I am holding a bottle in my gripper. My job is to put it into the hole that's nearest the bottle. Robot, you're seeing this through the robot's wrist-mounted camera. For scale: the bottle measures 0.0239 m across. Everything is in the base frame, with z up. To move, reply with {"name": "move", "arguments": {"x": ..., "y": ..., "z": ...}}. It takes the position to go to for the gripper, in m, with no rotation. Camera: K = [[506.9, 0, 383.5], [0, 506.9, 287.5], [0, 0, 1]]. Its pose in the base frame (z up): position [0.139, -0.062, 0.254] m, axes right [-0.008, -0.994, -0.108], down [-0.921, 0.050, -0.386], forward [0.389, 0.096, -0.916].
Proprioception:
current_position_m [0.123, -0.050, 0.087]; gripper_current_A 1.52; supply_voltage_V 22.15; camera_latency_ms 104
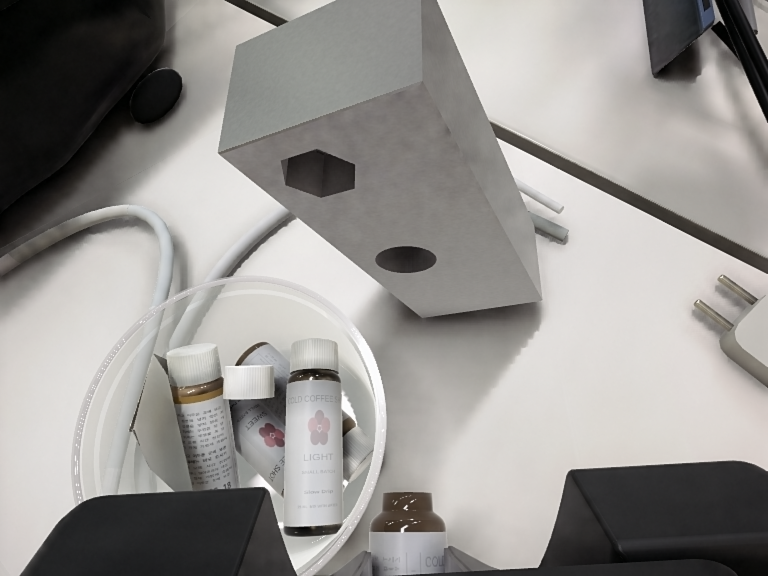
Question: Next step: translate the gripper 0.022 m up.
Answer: {"name": "move", "arguments": {"x": 0.123, "y": -0.050, "z": 0.109}}
